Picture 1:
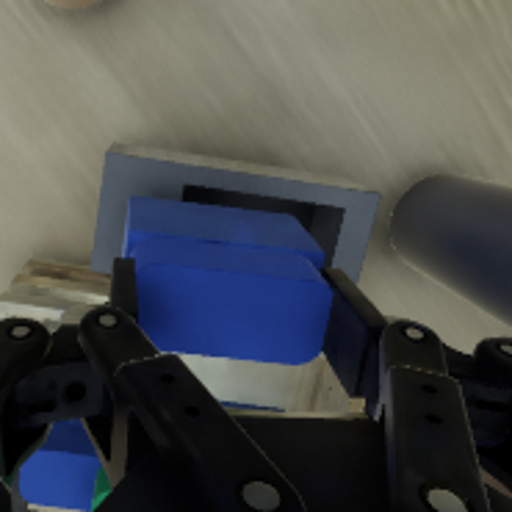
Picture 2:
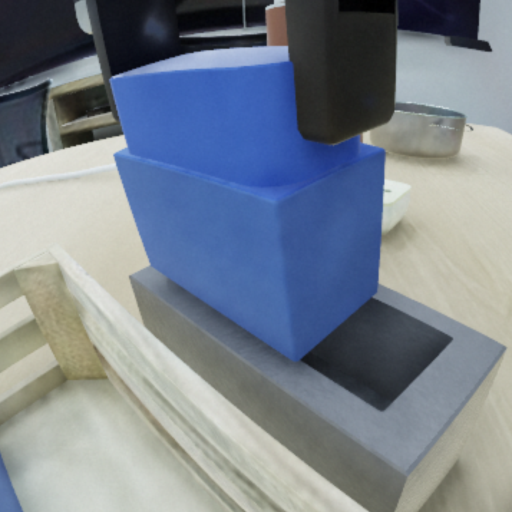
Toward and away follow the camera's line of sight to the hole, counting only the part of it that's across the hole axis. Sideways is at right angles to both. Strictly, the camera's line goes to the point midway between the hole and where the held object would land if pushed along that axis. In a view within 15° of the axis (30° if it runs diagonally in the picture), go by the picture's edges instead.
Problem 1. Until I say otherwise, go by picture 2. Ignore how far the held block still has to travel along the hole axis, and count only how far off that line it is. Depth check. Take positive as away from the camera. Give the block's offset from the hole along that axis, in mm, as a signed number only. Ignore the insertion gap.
+12.0
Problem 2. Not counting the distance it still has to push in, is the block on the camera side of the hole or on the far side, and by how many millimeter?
On the far side, 12.0 mm.
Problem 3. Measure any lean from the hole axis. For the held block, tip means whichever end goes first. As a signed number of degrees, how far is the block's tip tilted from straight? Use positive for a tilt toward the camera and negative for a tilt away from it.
-6°
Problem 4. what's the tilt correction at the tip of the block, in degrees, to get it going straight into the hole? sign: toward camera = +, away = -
+6°
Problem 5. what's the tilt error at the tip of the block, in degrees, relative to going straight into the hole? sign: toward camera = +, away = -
-6°
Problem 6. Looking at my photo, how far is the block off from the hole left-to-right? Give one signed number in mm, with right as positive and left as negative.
-17.2 mm
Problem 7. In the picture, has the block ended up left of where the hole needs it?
Yes
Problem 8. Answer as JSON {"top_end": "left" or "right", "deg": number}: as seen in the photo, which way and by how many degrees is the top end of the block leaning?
{"top_end": "left", "deg": 3}
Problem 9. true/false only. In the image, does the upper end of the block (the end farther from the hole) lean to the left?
true
